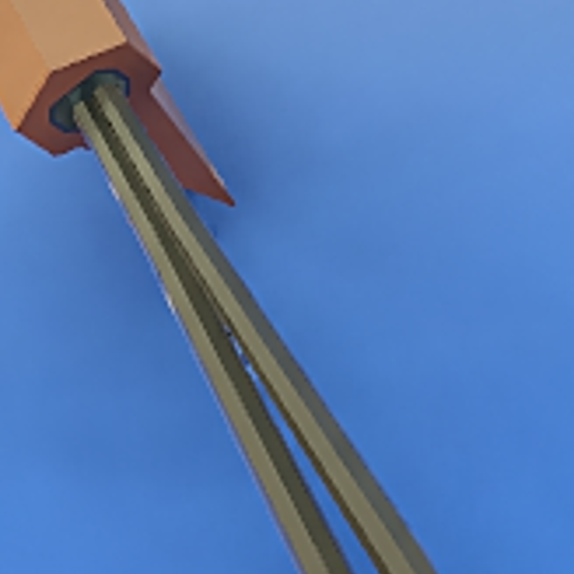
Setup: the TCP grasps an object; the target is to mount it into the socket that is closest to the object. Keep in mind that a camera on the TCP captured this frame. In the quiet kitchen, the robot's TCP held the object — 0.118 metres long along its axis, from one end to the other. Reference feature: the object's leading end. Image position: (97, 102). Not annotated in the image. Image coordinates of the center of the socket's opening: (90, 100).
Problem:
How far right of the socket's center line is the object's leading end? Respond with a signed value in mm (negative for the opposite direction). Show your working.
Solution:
Leading end at (97, 102), socket at (90, 100)
Gap along the axis ≈ 1.0 mm
Pushed straight in, it lands at (93, 96)
Its miss has a component of 5.0 px right
Scale that way ≈ 8.84 px/mm
Offset = 5.0 / 8.84 = 0.6 mm
Answer: 0.6

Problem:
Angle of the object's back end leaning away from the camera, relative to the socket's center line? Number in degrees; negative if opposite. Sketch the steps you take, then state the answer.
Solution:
Leading end at (97, 102)
50 mm back along its center line: (326, 504)
If it were straight, that would be at (319, 499)
The difference has a component of 8.2 px away from the camera
At about 3.71 px/mm, that's 8.2 / 3.71 = 2.2 mm
Its back end leans asin(2.2 / 50) = 3° that way, so its leading end points toward the camera
Answer: 3

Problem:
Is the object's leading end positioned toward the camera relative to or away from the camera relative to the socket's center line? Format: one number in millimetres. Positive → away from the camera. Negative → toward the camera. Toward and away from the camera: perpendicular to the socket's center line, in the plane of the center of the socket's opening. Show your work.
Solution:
Leading end at (97, 102), socket at (90, 100)
Gap along the axis ≈ 1.0 mm
Pushed straight in, it lands at (93, 96)
Its miss has a component of 1.7 px toward the camera
Scale that way ≈ 4.86 px/mm
Offset = 1.7 / 4.86 = 0.3 mm
Answer: -0.3

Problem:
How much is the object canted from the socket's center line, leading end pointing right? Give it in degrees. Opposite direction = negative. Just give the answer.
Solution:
0
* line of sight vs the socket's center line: 56 deg
